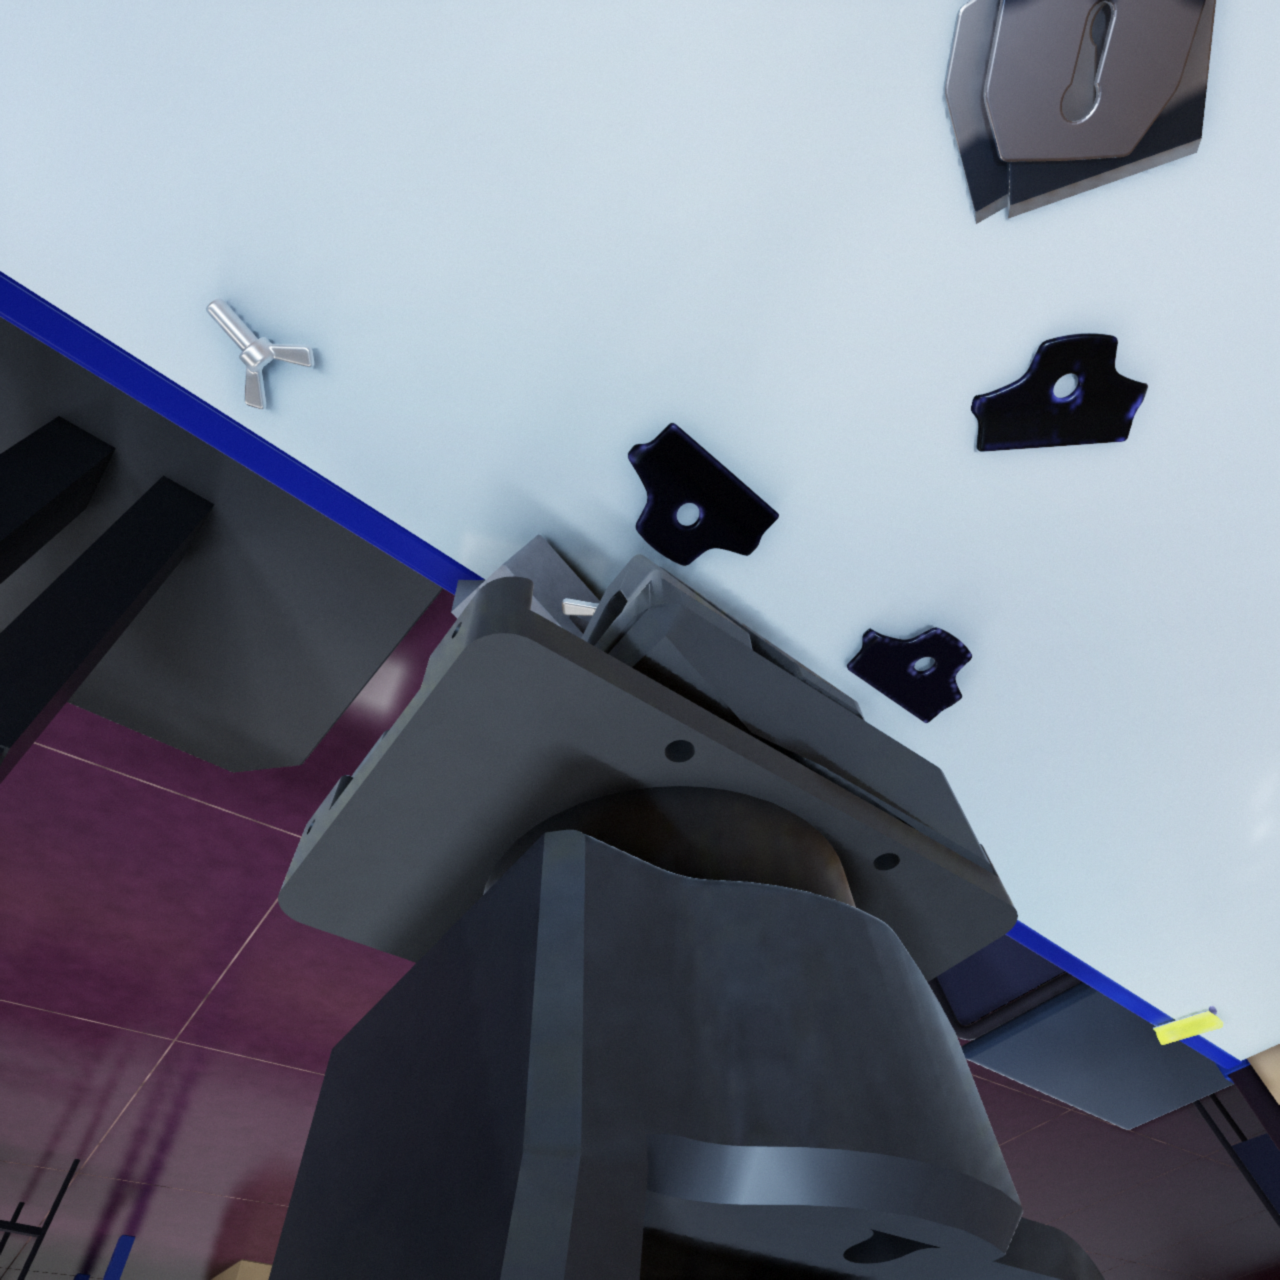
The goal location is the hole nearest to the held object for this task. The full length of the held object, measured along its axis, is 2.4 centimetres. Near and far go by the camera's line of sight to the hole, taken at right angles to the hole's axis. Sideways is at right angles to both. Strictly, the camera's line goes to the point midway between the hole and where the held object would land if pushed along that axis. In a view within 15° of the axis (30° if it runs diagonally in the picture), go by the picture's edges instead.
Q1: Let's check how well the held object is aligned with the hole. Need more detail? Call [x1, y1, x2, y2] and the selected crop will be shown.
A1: [480, 530, 680, 730]
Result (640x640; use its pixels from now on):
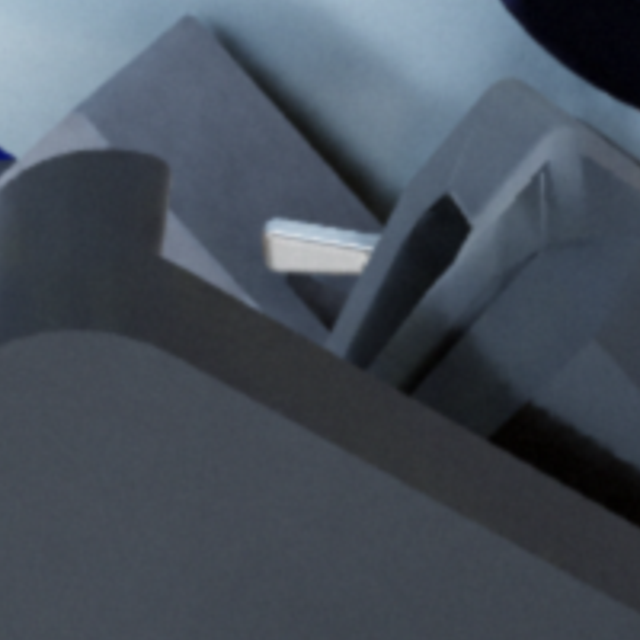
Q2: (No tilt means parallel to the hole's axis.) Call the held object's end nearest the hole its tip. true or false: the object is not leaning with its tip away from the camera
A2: false
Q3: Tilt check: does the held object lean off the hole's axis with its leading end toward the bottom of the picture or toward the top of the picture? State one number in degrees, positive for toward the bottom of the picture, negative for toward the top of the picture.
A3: +3
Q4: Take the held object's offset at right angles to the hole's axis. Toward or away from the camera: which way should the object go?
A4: Away from the camera
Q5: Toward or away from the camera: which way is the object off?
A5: Toward the camera
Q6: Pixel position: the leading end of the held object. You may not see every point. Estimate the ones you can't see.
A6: [358, 324]
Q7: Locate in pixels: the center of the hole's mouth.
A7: [396, 356]
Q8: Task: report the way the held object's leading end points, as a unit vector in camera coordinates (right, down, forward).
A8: [-0.58, 0.45, 0.68]
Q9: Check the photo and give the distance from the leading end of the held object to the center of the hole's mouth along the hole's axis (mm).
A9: 2.8 mm
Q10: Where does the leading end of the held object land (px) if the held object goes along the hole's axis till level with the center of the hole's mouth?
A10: [338, 338]
